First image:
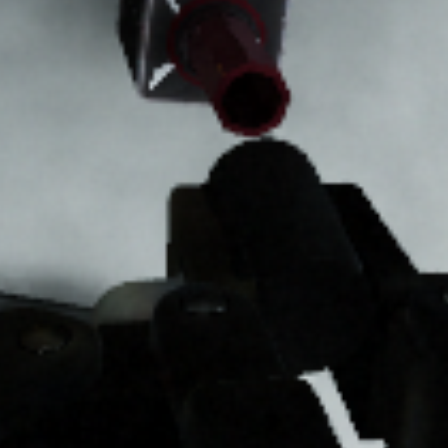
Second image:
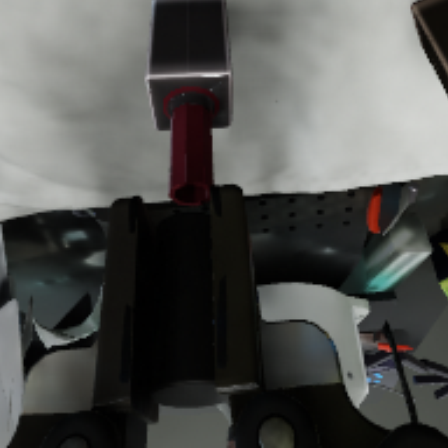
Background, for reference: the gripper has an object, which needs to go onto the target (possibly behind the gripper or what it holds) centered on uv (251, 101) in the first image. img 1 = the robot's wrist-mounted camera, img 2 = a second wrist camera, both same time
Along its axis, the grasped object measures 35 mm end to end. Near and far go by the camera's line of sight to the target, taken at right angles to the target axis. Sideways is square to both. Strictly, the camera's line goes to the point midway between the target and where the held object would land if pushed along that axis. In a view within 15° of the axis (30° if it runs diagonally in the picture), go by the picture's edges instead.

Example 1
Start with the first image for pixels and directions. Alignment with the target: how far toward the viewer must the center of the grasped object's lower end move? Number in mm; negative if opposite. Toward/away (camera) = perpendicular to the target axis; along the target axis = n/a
7

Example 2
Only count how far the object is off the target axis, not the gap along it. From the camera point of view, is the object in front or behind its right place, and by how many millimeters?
Behind, 7 mm

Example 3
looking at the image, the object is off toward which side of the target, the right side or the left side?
the left side

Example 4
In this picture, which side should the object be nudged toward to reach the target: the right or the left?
It should be nudged toward the right.

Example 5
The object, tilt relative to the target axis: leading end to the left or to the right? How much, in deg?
2° right

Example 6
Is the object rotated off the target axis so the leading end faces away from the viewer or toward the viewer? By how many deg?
3° toward

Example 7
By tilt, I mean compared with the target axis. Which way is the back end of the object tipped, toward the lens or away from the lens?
Away from the lens

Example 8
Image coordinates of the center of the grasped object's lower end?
(260, 189)

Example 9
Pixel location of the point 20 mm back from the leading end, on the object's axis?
(286, 258)

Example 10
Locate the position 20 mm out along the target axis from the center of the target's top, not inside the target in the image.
(277, 147)

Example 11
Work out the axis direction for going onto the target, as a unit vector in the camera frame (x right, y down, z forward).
[-0.05, -0.34, 0.94]

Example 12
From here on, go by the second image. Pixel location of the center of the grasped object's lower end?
(190, 230)

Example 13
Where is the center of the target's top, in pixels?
(191, 194)

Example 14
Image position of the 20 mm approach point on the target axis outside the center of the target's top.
(192, 264)

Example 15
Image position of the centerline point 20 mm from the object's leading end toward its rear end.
(192, 315)

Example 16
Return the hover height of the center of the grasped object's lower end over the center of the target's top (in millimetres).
15

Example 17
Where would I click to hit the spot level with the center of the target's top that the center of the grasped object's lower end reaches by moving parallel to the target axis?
(189, 177)

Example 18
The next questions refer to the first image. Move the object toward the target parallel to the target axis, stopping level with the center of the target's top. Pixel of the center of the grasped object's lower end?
(243, 151)
